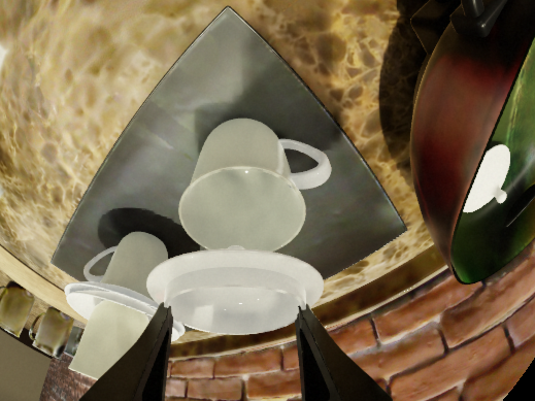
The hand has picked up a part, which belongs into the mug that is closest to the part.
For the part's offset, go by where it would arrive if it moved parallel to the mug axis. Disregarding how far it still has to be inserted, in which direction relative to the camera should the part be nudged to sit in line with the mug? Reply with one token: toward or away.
toward
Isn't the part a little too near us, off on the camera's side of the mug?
No
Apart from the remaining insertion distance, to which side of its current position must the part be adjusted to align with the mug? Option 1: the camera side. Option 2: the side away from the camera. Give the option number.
1
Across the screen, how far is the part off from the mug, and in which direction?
3.6 mm to the left
